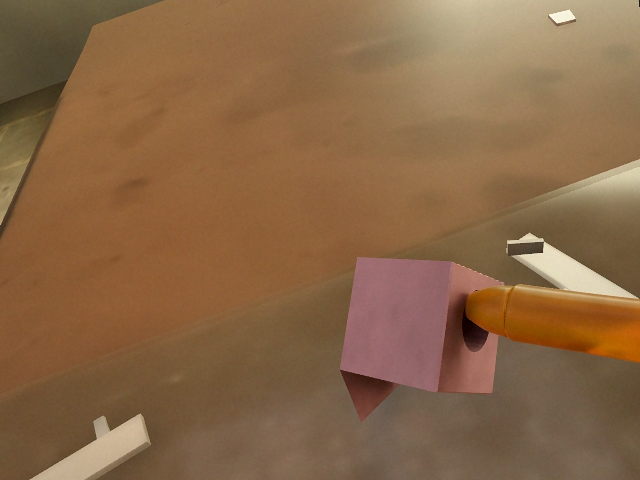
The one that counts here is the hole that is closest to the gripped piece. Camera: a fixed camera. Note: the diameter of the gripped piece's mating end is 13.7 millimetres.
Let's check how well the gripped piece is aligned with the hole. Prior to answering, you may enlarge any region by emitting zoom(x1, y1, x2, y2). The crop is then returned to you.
zoom(360, 140, 640, 420)
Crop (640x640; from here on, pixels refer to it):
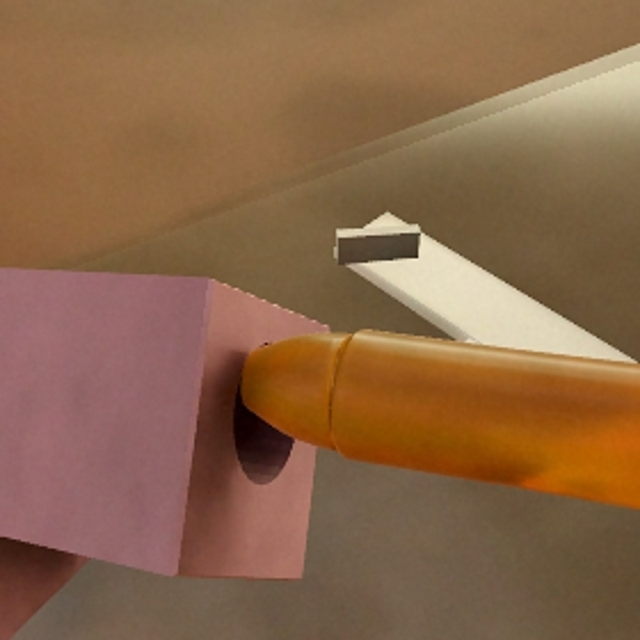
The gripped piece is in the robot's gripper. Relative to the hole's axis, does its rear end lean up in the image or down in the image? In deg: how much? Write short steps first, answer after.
Leading end at (251,378)
30 mm back along its center line: (549,423)
If it were straight, that would be at (545,410)
The difference has a component of 11.9 px down in the image
At about 10.55 px/mm, that's 11.9 / 10.55 = 1.1 mm
Its rear end leans asin(1.1 / 30) = 2° that way, so its leading end points up in the image
=> down, 2°
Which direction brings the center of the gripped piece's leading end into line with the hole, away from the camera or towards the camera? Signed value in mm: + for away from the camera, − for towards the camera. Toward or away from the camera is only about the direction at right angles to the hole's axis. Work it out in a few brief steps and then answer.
Leading end at (251,378), hole at (267,413)
Gap along the axis ≈ 1.4 mm
Pushed straight in, it lands at (240,377)
Its miss has a component of 30.0 px towards the camera
Scale that way ≈ 4.05 px/mm
Offset = 30.0 / 4.05 = 7.4 mm
=> 7.4
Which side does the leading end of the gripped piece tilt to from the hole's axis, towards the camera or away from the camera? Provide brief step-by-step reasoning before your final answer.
Leading end at (251,378)
30 mm back along its center line: (549,423)
If it were straight, that would be at (545,410)
The difference has a component of 6.3 px away from the camera
At about 3.01 px/mm, that's 6.3 / 3.01 = 2.1 mm
Its rear end leans asin(2.1 / 30) = 4° that way, so its leading end points towards the camera
=> towards
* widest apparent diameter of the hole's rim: 143 px
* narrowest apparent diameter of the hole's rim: 64 px
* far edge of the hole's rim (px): (298,416)
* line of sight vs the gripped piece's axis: 67°
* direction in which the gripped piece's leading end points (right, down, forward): [-0.77, -0.06, 0.63]
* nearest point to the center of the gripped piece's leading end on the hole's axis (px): (278,414)
